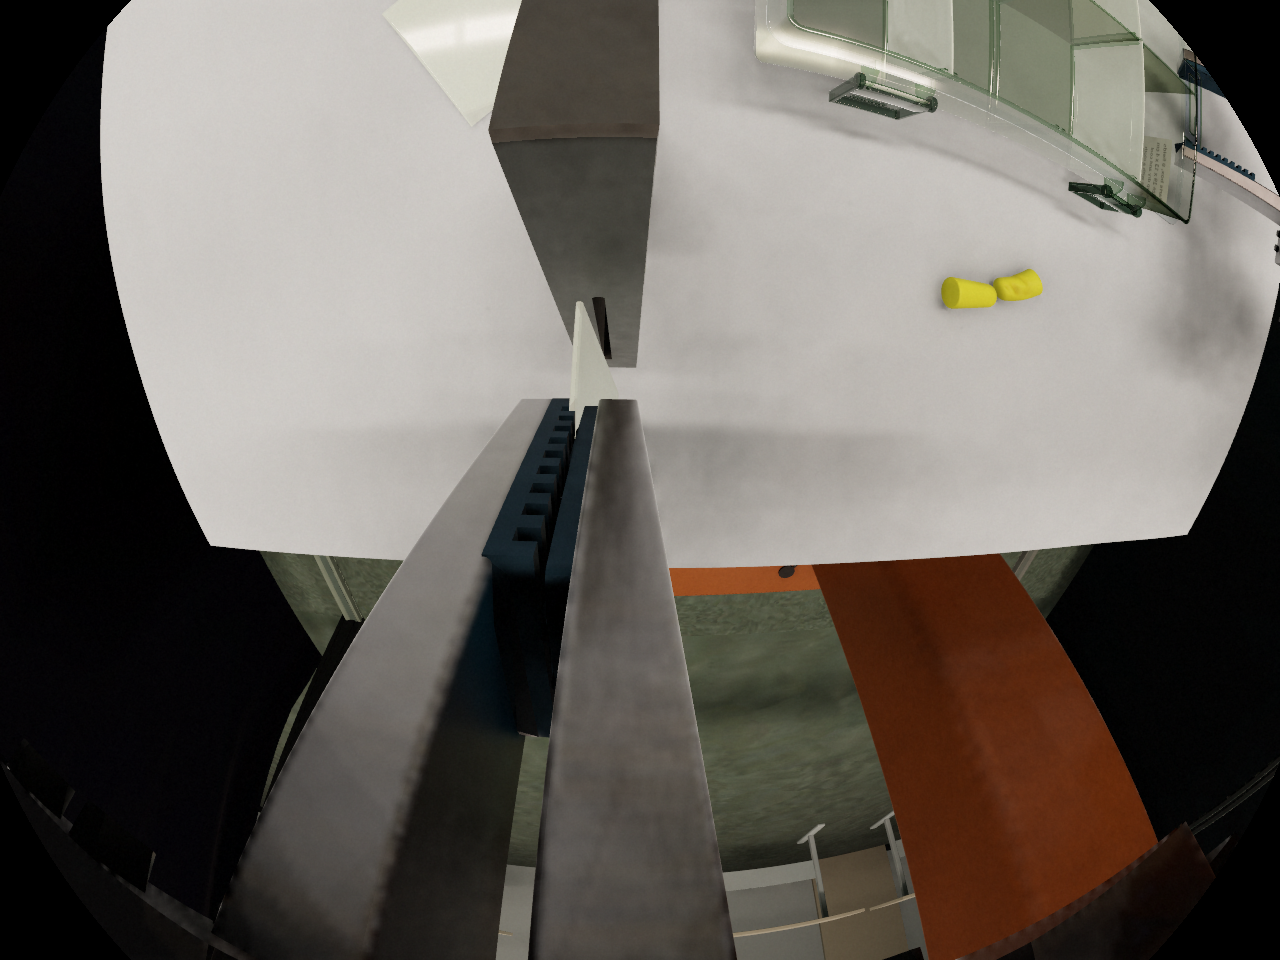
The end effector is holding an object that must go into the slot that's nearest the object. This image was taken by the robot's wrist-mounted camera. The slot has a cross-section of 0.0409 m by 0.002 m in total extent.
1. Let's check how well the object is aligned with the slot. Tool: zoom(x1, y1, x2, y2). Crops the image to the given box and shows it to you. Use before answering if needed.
zoom(470, 230, 670, 430)
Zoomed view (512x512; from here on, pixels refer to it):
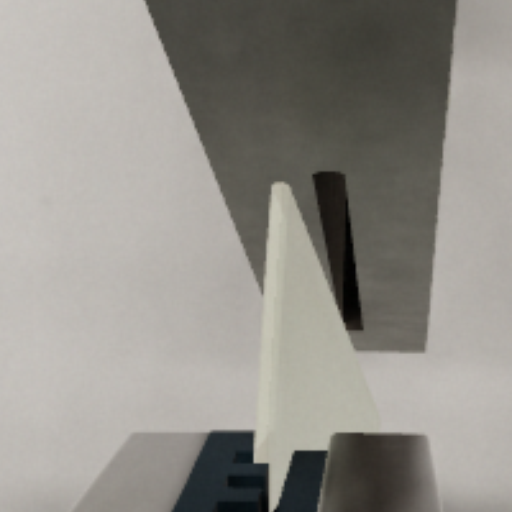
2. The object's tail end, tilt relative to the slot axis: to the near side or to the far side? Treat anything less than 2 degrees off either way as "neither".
near side
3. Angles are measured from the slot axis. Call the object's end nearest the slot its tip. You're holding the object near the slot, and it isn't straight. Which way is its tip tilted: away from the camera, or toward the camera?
away
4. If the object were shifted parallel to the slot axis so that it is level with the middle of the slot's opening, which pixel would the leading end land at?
(338, 249)
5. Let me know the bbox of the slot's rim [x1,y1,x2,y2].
[311, 171, 363, 330]
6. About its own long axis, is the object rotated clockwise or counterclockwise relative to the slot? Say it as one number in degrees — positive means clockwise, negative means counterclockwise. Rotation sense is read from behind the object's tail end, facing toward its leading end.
-7
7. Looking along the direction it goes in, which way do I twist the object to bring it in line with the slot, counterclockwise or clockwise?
Twist it 7° clockwise.
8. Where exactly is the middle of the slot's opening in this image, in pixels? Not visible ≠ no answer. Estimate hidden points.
(342, 267)
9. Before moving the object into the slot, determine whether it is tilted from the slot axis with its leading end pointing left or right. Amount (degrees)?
right, 1 degree
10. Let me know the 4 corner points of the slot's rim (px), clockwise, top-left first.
(311, 171), (344, 171), (363, 330), (341, 330)
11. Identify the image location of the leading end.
(336, 314)
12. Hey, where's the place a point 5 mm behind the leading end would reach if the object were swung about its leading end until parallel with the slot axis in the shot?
(334, 380)
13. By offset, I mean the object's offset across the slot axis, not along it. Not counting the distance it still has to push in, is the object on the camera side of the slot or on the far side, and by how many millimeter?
On the camera side, 4.5 mm.
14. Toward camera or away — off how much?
4.5 mm toward the camera.
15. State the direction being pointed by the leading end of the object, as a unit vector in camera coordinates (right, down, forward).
[0.01, -0.99, 0.15]
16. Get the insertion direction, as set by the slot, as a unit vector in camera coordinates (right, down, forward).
[0.01, -1.00, 0.00]
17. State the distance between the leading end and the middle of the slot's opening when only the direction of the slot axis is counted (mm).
5.1 mm
